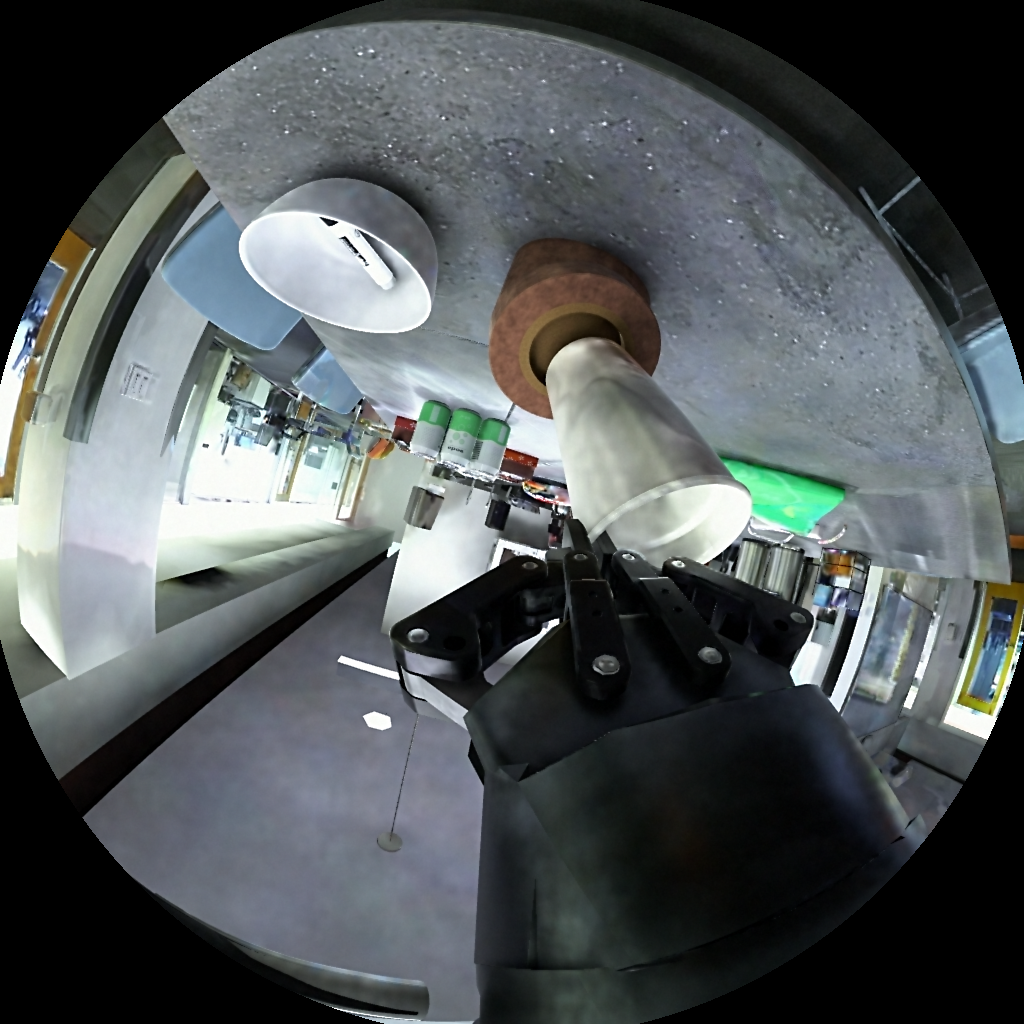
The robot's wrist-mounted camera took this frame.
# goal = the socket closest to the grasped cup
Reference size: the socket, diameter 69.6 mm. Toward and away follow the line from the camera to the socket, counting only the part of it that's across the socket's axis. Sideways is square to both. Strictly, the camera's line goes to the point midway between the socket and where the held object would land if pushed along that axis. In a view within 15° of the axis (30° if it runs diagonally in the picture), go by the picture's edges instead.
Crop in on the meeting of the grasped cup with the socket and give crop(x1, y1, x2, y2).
crop(390, 270, 750, 630)
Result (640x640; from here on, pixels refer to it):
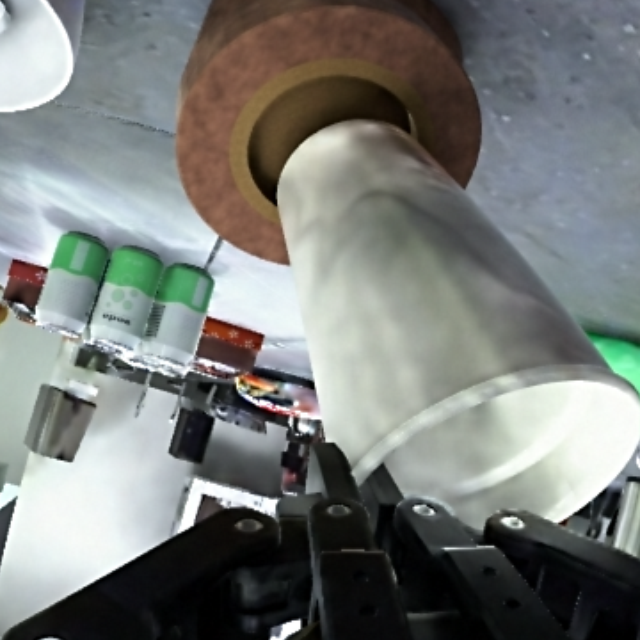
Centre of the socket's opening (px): (334, 152)
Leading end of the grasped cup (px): (353, 186)
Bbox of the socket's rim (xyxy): [247, 75, 417, 220]
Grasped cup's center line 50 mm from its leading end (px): (392, 259)
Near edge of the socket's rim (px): (306, 80)
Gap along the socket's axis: 3.4 mm
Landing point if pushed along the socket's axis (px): (351, 182)
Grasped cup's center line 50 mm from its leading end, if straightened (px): (380, 264)
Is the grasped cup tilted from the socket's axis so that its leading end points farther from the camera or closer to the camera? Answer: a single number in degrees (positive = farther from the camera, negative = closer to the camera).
0
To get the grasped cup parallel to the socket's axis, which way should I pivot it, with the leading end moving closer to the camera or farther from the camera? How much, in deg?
0°
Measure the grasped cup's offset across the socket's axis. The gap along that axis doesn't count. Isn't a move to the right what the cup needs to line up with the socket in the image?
No
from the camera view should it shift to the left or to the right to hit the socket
to the left
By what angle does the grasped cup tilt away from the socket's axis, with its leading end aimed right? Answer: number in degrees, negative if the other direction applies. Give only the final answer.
-5
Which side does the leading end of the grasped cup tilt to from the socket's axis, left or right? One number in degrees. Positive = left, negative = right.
5
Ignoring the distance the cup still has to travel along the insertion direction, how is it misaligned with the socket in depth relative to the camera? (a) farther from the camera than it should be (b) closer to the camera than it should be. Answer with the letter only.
a
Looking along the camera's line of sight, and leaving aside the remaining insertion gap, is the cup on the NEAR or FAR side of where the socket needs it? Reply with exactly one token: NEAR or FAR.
FAR
